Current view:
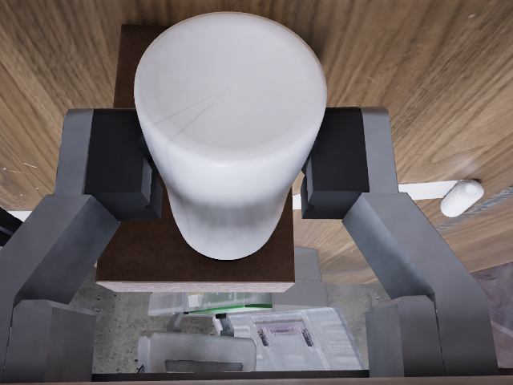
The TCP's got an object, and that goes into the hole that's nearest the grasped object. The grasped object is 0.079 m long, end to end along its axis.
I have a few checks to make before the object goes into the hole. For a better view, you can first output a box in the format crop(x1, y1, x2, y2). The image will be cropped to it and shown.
crop(100, 0, 420, 320)
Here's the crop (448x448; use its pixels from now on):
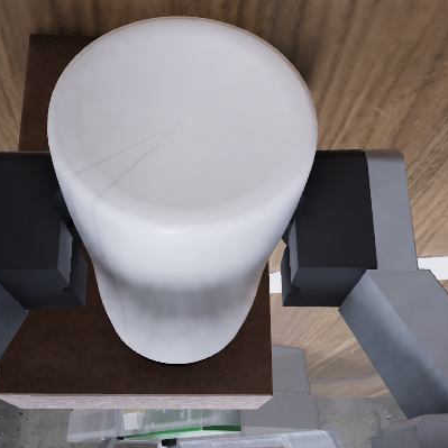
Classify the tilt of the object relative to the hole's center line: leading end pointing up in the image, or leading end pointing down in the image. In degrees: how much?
Down, 1°
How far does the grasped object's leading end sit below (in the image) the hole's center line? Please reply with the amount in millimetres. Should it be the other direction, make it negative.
3.4
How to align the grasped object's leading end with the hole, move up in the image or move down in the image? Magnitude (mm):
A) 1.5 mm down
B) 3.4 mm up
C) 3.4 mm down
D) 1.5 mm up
B
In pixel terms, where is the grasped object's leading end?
x=177, y=303
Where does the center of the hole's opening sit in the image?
x=176, y=307
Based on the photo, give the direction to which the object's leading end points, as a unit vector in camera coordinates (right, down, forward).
[-0.07, 0.32, 0.95]
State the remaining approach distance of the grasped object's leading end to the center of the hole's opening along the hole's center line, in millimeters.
Can't tell exactly from nearly end-on: roughly 12 to 29 mm. A side view would help.
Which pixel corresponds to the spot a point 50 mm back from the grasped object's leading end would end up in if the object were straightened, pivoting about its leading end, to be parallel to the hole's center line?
x=180, y=220
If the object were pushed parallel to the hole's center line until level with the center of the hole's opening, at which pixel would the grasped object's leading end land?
x=176, y=320
